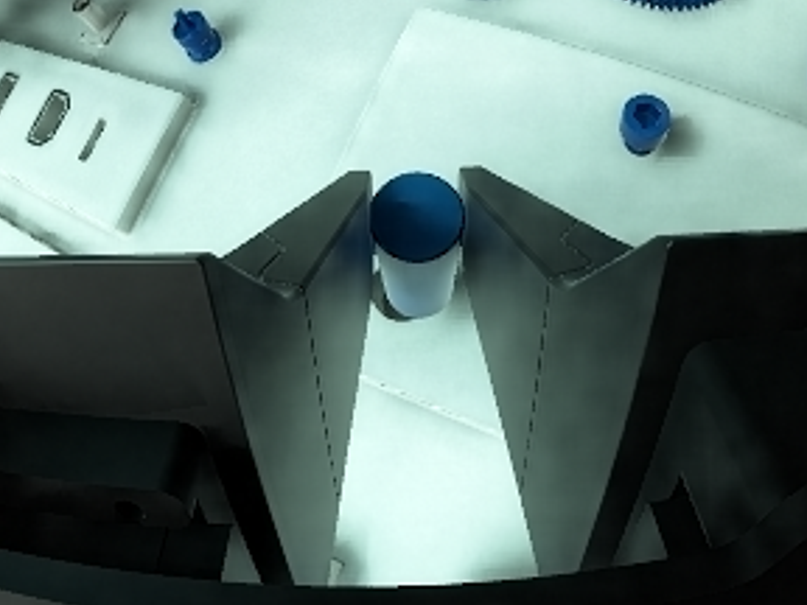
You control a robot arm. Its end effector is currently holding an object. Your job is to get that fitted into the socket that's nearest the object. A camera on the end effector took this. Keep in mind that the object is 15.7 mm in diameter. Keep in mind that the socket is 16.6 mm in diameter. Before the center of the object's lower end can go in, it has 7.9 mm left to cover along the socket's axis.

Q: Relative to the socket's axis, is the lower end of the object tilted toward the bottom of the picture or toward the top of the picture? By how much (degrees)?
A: 0°
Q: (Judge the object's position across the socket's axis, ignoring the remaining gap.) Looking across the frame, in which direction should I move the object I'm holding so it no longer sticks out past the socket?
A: To the left.
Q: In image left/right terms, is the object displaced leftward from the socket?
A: No
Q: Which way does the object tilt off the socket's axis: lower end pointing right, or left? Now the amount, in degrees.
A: 9° left
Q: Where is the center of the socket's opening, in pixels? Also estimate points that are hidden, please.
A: (403, 287)
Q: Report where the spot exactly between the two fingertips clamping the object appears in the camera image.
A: (409, 197)
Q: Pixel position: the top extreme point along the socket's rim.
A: (403, 255)
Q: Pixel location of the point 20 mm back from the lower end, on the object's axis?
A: (418, 263)
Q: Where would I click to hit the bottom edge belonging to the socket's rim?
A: (403, 321)
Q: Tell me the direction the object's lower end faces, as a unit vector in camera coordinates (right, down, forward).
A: [0.01, 0.33, 0.94]
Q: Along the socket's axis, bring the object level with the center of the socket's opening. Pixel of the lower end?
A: (424, 293)
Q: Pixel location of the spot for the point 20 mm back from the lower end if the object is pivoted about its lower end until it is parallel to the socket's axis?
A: (403, 264)
